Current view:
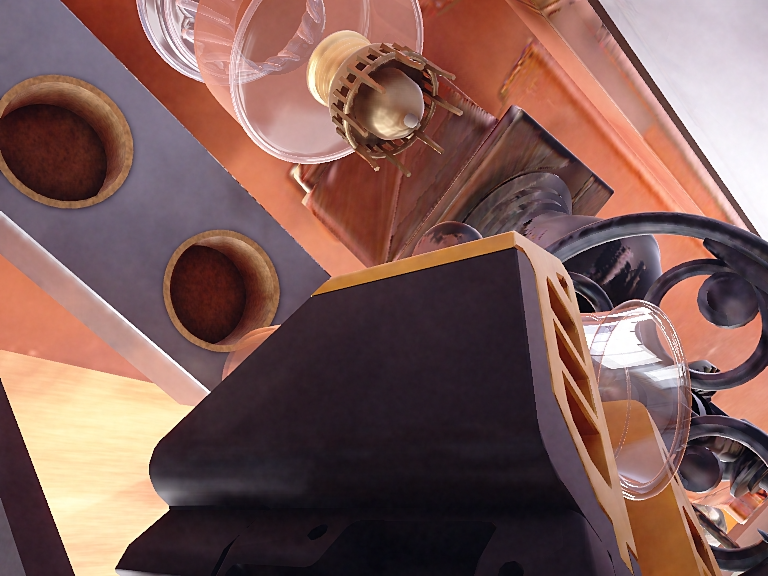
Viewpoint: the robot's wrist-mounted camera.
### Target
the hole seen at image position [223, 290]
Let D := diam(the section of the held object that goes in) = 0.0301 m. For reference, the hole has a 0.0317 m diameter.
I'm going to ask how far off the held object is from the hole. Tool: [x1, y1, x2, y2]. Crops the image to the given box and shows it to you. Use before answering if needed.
[0, 116, 460, 576]
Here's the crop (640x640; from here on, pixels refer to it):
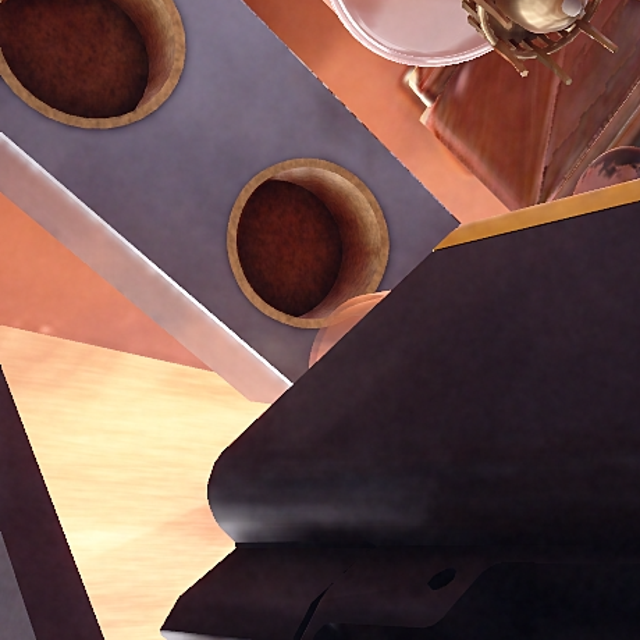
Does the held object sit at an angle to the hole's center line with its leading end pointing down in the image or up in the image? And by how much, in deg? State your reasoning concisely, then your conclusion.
Leading end at (373, 368)
10 mm back along its center line: (405, 369)
If it were straight, that would be at (397, 369)
The difference has a component of 1.8 px down in the image
At about 5.59 px/mm, that's 1.8 / 5.59 = 0.3 mm
Its rear end leans asin(0.3 / 10) = 2° that way, so its leading end points up in the image
=> Up, 2°
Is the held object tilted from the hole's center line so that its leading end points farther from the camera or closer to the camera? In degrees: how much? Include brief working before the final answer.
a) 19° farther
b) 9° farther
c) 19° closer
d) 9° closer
Leading end at (373, 368)
10 mm back along its center line: (405, 369)
If it were straight, that would be at (397, 369)
The difference has a component of 7.9 px farther from the camera
At about 5.04 px/mm, that's 7.9 / 5.04 = 1.6 mm
Its rear end leans asin(1.6 / 10) = 9° that way, so its leading end points closer to the camera
=> d
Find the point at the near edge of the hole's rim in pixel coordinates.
(235, 246)
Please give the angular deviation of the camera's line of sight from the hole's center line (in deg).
22°
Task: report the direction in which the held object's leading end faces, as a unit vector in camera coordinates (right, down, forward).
[-0.68, 0.06, 0.73]
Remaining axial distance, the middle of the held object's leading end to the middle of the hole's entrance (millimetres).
26.2 mm
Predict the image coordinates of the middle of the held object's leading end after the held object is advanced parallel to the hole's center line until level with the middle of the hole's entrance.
(319, 365)
